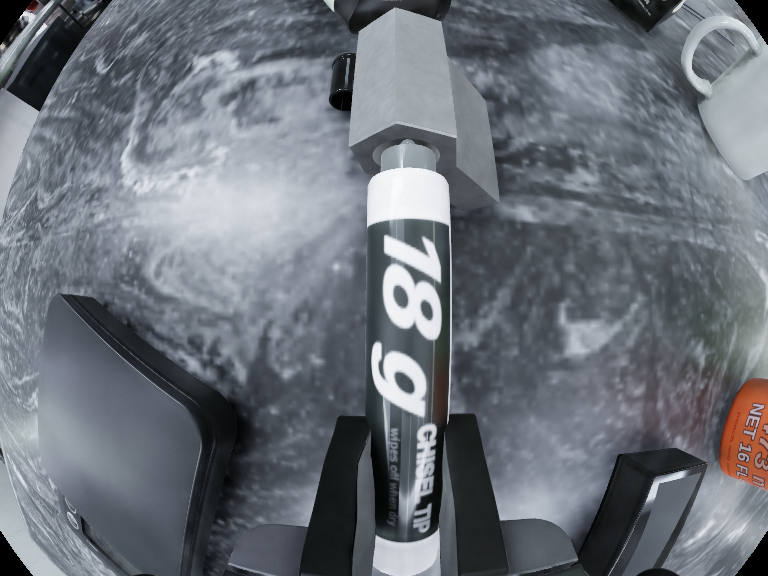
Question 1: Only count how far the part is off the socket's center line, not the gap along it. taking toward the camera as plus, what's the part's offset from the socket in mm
+14.1 mm
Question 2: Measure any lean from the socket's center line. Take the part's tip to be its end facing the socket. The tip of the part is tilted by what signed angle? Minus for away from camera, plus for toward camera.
+3°
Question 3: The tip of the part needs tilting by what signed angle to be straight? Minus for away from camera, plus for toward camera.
-3°
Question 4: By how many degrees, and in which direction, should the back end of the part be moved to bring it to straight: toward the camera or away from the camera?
3°, toward the camera
